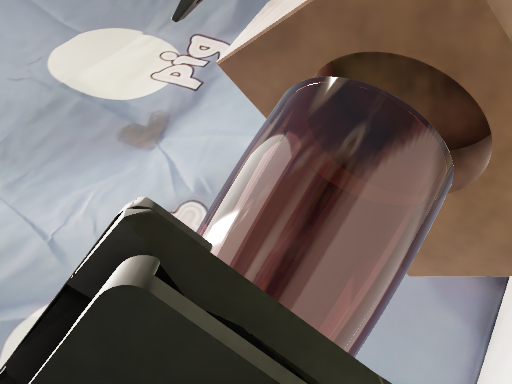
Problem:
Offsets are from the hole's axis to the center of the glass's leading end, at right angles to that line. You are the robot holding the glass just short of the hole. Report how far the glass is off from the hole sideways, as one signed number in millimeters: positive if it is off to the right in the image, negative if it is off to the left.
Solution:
-8 mm
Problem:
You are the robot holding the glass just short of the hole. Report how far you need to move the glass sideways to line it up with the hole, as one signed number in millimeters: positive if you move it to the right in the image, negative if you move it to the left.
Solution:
+8 mm
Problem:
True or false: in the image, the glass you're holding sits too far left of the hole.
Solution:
True
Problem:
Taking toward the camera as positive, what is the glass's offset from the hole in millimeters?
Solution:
-3 mm
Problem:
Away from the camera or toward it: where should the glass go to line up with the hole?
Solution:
Toward it
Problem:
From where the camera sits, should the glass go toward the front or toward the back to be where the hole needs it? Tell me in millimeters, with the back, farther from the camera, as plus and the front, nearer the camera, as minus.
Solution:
-3 mm
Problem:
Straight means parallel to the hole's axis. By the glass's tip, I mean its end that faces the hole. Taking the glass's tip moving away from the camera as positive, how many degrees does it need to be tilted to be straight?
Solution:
4°
